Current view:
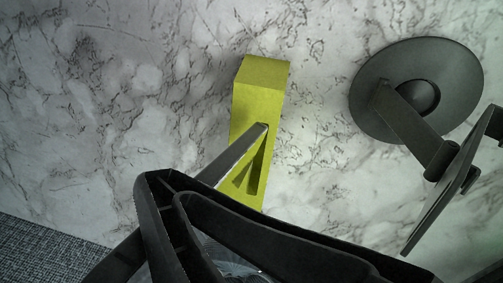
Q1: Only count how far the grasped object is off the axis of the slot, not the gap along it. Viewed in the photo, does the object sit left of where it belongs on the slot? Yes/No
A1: Yes
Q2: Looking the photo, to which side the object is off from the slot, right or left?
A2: Left
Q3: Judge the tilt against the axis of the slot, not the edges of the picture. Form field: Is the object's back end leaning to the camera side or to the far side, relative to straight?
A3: The back end leans 19° to the camera side.
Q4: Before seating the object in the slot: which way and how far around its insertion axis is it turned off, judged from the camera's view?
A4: clockwise 14°
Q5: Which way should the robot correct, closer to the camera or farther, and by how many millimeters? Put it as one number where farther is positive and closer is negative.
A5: +16 mm
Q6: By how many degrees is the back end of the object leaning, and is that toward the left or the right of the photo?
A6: 11°, toward the left.
